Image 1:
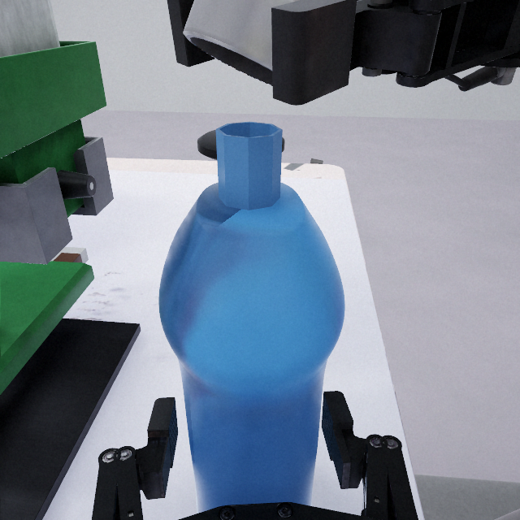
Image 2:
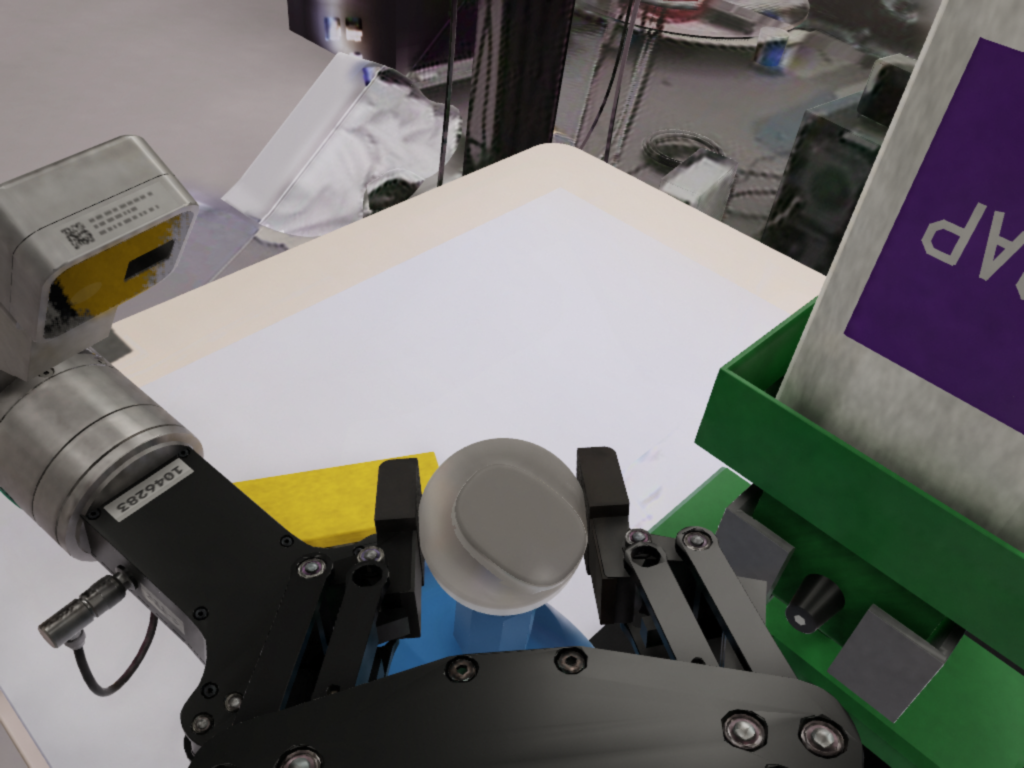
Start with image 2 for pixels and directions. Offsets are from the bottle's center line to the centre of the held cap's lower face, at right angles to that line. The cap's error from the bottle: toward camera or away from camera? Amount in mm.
Away from camera, 2 mm.

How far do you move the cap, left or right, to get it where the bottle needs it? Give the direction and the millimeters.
1 mm right

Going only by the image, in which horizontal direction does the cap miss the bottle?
Leftward

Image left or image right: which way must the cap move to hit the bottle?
Image right

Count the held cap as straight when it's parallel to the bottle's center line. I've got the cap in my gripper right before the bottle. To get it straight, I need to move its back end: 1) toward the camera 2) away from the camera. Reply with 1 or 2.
2

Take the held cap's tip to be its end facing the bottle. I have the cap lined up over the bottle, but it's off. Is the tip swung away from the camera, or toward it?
Away from the camera.
